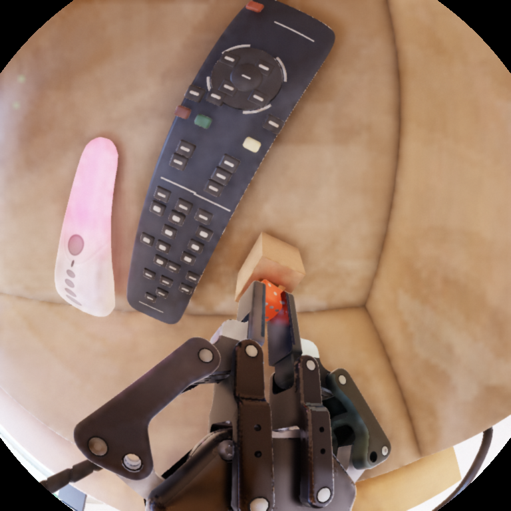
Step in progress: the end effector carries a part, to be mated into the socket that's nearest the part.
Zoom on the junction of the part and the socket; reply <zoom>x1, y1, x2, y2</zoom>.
<zoom>210, 240, 310, 340</zoom>
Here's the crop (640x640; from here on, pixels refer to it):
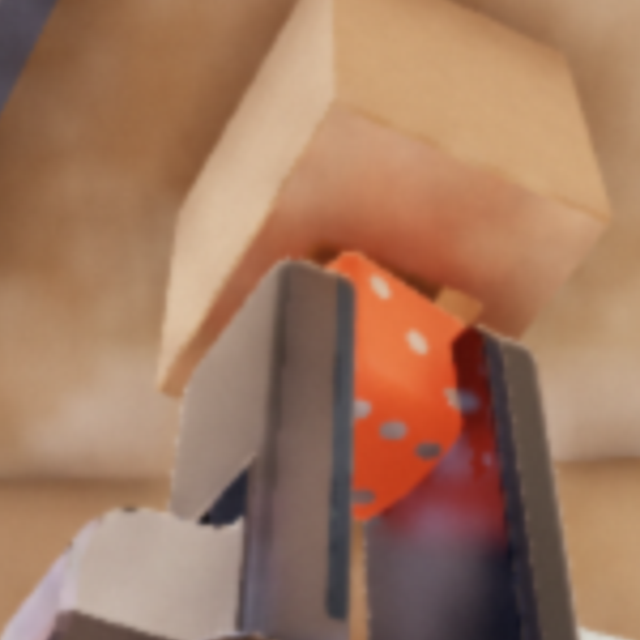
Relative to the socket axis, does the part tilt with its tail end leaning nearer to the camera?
No
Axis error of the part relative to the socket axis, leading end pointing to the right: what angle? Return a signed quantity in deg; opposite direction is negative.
0
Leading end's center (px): (354, 327)
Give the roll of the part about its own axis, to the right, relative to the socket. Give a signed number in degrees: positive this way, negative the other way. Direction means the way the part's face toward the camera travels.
14
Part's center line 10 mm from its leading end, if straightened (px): (357, 403)
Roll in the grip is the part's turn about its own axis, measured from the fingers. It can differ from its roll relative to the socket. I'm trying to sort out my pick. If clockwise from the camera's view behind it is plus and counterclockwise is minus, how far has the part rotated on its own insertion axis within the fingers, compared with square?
13°
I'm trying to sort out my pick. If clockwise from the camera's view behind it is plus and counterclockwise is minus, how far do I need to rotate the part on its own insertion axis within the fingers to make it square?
-13°
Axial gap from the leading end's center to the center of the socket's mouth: 1.2 mm
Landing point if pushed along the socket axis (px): (354, 319)
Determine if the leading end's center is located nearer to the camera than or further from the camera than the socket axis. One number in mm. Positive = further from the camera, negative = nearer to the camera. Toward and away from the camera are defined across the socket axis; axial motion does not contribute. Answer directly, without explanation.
-2.0
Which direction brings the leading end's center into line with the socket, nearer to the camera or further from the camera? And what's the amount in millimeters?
2.0 mm further
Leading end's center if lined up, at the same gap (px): (358, 343)
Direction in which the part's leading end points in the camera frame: [0.01, -0.58, 0.82]
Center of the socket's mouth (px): (358, 335)
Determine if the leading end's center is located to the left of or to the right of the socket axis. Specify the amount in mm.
0.3 mm left
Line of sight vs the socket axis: 42 degrees
